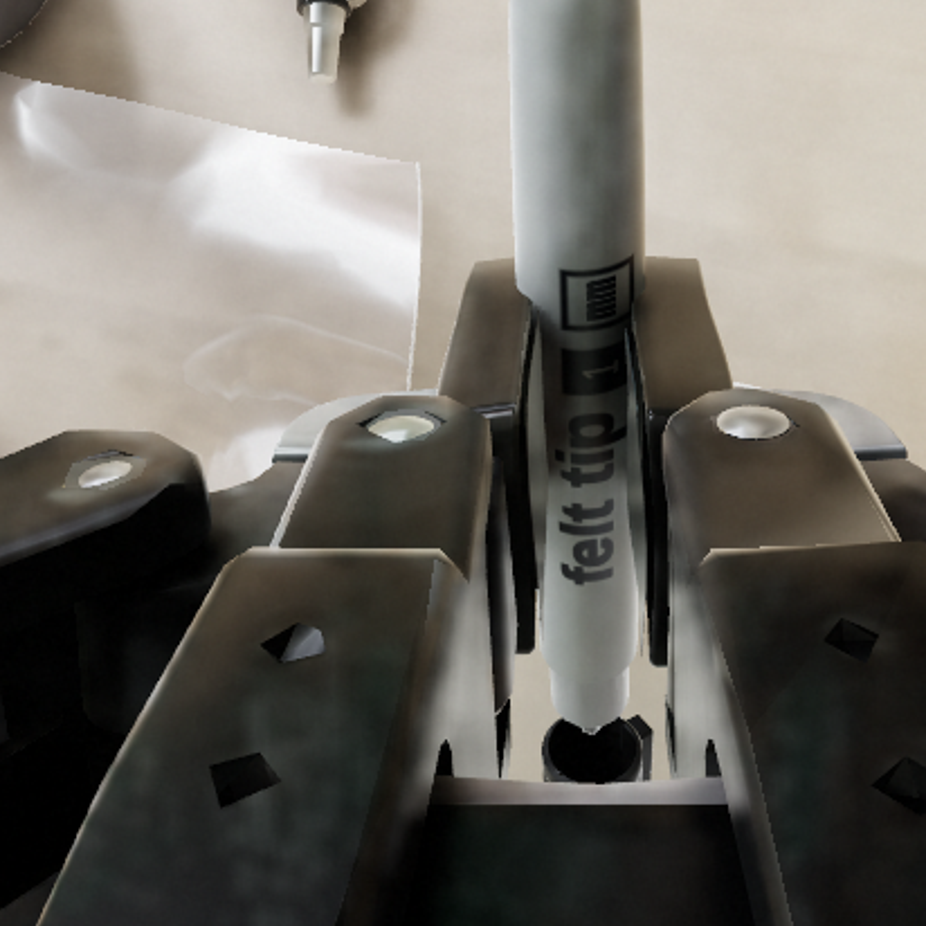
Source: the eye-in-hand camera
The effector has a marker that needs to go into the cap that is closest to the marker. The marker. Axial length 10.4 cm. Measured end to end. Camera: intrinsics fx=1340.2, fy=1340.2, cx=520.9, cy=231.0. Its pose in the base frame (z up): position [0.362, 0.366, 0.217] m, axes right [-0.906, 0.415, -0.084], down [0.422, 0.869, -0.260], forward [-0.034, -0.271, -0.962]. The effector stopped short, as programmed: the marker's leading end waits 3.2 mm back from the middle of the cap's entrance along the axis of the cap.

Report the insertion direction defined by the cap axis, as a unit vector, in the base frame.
[0.32, 0.64, -0.70]
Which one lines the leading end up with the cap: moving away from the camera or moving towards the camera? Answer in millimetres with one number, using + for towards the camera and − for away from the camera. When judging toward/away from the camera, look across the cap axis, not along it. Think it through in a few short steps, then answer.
Leading end at (590, 728), cap at (592, 746)
Gap along the axis ≈ 3.2 mm
Pushed straight in, it lands at (590, 746)
Its miss has a component of 0.2 px towards the camera
Scale that way ≈ 6.76 px/mm
Offset = 0.2 / 6.76 = 0.0 mm
=> 0.0
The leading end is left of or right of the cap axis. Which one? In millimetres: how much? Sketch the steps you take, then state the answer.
Leading end at (590, 728), cap at (592, 746)
Gap along the axis ≈ 3.2 mm
Pushed straight in, it lands at (590, 746)
Its miss has a component of 1.5 px left
Scale that way ≈ 8.18 px/mm
Offset = 1.5 / 8.18 = 0.2 mm
=> Left, 0.2 mm
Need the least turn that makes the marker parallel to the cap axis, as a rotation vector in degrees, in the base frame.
[6, -3, 0]
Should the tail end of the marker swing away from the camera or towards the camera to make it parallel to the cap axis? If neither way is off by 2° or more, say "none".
Away
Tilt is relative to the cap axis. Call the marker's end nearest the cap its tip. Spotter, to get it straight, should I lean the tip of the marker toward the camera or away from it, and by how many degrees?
Toward the camera, 7°
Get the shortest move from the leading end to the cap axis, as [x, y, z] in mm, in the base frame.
[-0.2, 0.1, 0.0]
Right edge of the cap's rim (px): (637, 747)
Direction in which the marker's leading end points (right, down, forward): [0.04, 0.80, 0.59]
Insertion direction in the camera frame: [0.03, 0.87, 0.49]
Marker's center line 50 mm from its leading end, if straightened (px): (587, 394)
